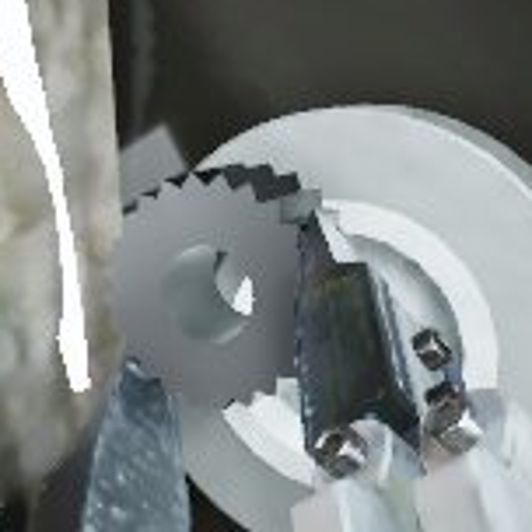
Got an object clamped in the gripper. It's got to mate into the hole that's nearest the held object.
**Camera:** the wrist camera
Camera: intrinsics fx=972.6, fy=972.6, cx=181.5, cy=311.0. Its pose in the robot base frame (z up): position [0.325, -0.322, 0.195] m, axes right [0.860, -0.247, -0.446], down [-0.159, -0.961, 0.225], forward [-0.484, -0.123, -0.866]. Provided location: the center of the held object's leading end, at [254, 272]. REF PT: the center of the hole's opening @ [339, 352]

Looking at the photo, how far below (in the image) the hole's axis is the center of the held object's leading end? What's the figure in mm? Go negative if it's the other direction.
-13.5
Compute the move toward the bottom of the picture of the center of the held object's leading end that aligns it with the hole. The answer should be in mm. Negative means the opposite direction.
13.5
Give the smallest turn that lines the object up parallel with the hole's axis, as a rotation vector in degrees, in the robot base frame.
[1, -1, 0]
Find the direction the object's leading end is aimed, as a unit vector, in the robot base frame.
[-0.01, -0.01, -1.00]
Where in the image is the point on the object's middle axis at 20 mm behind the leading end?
[207, 294]
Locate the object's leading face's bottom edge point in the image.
[251, 377]
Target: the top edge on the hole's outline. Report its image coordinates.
[344, 231]
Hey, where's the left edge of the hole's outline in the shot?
[227, 337]
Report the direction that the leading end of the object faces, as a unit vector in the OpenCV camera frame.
[0.44, -0.21, 0.87]
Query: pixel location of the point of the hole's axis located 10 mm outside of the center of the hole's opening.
[321, 368]
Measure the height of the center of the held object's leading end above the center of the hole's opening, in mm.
2.5 mm
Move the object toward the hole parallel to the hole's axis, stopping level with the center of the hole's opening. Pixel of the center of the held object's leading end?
[259, 269]
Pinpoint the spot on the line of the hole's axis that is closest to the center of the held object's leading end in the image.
[335, 356]
